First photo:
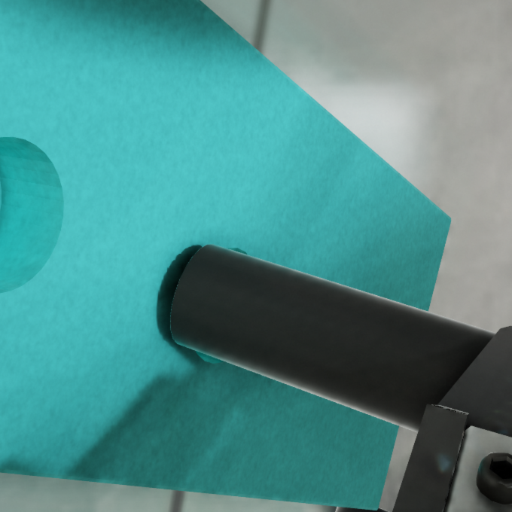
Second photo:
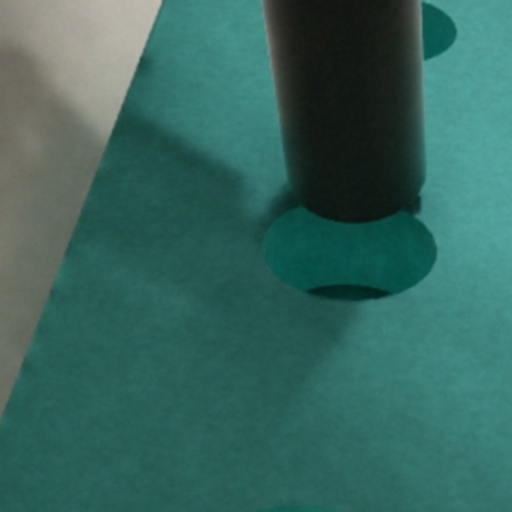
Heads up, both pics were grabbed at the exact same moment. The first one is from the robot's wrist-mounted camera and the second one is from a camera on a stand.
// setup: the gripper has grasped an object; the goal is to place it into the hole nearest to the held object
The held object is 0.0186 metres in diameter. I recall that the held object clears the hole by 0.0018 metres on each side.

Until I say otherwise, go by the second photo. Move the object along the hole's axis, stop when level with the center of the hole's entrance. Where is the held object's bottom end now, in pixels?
[356, 188]
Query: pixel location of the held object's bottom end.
[356, 171]
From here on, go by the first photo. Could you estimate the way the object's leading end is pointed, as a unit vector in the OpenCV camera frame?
[-0.88, -0.26, 0.40]
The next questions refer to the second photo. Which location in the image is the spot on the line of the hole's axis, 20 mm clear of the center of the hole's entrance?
[353, 111]
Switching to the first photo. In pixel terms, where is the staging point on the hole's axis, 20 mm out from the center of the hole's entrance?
[315, 327]
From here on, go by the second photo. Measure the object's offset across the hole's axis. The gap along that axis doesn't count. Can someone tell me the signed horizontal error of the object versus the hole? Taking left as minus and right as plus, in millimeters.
+0.6 mm
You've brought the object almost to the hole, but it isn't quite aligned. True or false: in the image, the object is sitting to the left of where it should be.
False
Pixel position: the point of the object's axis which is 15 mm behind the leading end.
[349, 88]
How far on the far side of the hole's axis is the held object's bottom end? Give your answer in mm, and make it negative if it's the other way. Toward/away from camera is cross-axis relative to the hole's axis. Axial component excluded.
13.5
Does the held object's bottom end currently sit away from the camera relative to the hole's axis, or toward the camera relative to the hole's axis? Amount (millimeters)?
13.5 mm away
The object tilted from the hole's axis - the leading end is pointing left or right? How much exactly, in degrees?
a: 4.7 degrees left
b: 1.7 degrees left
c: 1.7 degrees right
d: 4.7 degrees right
d
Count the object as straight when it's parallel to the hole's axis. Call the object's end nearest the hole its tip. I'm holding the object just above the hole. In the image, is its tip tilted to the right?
Yes
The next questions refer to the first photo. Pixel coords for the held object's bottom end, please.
[196, 294]
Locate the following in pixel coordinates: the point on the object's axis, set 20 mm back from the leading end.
[299, 329]
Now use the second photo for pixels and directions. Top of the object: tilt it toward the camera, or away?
Away
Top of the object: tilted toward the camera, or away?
Toward
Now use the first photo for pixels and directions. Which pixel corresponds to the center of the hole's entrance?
[225, 305]
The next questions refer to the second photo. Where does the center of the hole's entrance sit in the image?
[350, 247]
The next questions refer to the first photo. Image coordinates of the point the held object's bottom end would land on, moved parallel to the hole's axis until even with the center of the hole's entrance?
[184, 291]
